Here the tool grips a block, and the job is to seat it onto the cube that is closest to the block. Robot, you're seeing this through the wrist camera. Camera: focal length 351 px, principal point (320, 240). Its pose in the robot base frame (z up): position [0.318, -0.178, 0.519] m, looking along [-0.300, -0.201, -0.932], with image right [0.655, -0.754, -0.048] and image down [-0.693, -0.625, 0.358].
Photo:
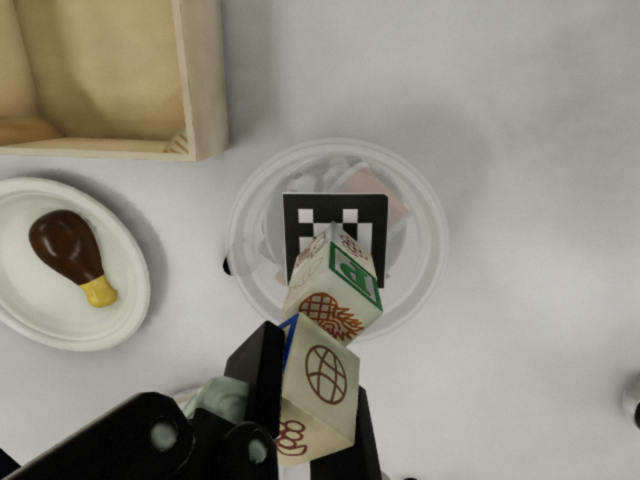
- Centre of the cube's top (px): (331, 315)
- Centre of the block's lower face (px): (302, 351)
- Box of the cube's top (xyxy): [278, 266, 385, 358]
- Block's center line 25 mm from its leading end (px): (287, 420)
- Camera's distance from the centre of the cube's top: 14.1 cm
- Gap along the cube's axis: 17.0 mm
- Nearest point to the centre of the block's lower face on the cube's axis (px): (330, 342)
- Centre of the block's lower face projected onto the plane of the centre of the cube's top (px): (306, 323)

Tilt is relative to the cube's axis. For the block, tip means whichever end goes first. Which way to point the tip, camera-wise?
Away from the camera.

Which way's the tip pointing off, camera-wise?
Toward the camera.

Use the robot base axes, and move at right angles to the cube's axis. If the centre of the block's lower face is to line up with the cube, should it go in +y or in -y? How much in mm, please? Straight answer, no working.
-y, 4.6 mm

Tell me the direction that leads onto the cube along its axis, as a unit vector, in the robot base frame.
[0.00, 0.00, -1.00]

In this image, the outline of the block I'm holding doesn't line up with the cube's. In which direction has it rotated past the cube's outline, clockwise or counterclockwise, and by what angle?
Clockwise, 5°.

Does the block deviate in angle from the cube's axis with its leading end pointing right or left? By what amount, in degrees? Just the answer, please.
Right, 4°

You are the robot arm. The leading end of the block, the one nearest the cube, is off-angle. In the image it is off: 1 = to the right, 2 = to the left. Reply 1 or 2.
1

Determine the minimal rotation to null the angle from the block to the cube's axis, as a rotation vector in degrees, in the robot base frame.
[-5, 13, 0]

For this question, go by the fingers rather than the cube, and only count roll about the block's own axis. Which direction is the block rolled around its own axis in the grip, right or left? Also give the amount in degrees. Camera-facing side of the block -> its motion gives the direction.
Right, 3°

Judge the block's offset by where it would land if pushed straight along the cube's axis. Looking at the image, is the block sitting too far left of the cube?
Yes

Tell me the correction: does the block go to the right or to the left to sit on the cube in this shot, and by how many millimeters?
To the right, 9.5 millimeters

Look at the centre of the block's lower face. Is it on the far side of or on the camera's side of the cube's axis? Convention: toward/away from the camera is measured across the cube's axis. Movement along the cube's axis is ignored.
Far side

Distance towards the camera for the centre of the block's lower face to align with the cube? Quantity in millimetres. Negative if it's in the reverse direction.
5.1
